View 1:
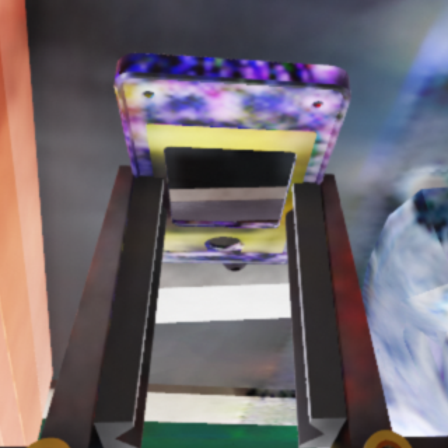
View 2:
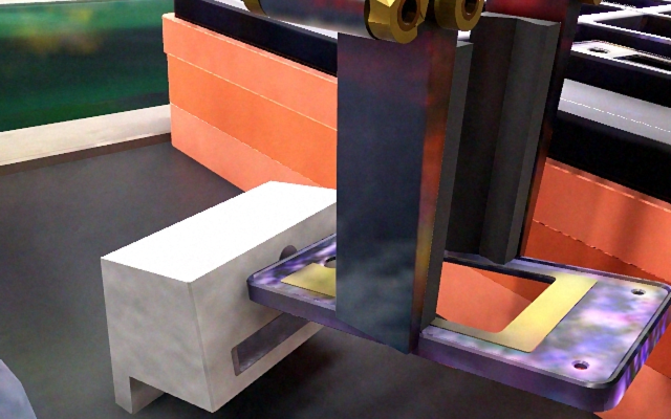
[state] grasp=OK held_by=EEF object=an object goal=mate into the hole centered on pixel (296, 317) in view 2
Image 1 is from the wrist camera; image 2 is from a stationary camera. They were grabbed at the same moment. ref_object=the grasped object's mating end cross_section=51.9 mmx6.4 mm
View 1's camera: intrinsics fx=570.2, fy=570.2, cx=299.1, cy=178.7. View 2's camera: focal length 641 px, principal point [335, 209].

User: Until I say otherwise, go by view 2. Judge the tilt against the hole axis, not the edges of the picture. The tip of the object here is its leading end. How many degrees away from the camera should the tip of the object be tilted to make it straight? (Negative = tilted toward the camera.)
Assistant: -4.1°
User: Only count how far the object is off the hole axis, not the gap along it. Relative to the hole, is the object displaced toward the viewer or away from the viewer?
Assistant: Toward the viewer
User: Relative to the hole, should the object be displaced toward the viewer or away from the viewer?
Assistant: Away from the viewer
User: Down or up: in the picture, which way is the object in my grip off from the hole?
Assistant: up
